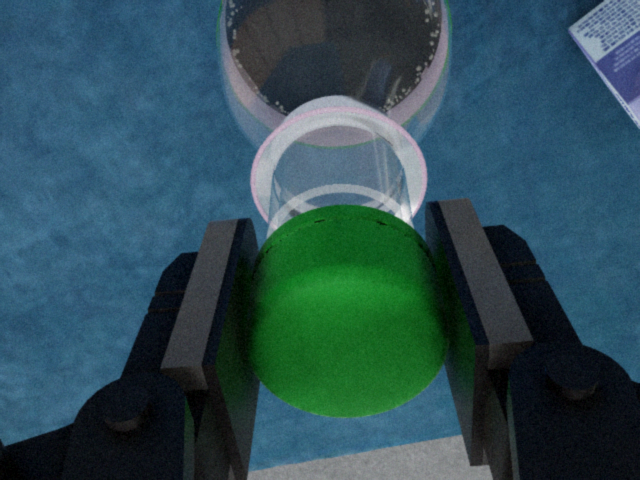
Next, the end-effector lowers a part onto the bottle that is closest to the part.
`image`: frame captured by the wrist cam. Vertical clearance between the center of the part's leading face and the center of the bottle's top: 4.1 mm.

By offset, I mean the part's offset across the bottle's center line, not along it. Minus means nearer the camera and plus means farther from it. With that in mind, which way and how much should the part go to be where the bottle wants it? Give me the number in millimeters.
-5 mm

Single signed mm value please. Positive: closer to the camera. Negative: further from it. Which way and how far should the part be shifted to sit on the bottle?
5

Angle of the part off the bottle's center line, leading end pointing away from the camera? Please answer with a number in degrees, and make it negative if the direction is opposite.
7

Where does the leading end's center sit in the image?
(344, 283)

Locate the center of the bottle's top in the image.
(340, 245)

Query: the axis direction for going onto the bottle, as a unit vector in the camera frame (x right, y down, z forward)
[0.00, -0.65, 0.76]

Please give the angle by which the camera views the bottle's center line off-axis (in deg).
41 deg

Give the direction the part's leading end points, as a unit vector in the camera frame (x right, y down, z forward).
[0.01, -0.55, 0.83]

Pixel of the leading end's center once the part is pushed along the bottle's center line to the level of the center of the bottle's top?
(343, 266)
